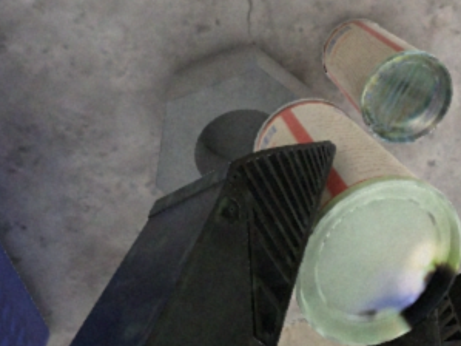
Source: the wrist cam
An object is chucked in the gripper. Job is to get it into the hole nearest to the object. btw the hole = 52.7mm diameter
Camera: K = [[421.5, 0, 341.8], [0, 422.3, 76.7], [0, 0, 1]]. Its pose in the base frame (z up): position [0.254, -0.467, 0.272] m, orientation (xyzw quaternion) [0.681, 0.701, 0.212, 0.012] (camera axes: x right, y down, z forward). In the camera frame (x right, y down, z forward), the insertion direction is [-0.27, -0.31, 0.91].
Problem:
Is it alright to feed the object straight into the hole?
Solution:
No. Swing the object's back end 4° to the left and 6° further from the camera, pivoting on its leading end. Shift the object 31.4 mm to the left and 15.3 mm further from the camera. Then guide it straight in.
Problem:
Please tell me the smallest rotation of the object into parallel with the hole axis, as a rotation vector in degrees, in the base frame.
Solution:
[2, 7, 0]
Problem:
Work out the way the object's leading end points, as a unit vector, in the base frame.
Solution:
[0.11, -0.04, -0.99]
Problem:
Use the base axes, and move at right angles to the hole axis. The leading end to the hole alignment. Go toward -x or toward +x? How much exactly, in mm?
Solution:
22.4 mm +x
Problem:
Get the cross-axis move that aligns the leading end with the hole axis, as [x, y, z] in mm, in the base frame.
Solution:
[22.4, -26.8, 0.0]
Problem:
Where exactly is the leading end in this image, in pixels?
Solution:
[307, 150]
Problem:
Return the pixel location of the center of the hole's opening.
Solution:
[243, 152]
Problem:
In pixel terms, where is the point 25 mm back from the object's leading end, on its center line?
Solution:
[322, 172]
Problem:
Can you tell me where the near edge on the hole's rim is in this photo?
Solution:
[231, 110]
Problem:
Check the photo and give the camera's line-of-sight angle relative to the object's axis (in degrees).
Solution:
26
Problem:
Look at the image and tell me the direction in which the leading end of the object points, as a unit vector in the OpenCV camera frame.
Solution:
[-0.32, -0.20, 0.93]
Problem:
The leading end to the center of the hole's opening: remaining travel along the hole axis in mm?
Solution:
44.0 mm
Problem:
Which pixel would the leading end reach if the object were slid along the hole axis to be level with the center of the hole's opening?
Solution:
[292, 113]
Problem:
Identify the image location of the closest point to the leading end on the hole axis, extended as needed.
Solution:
[249, 197]
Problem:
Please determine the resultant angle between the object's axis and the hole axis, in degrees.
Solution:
7
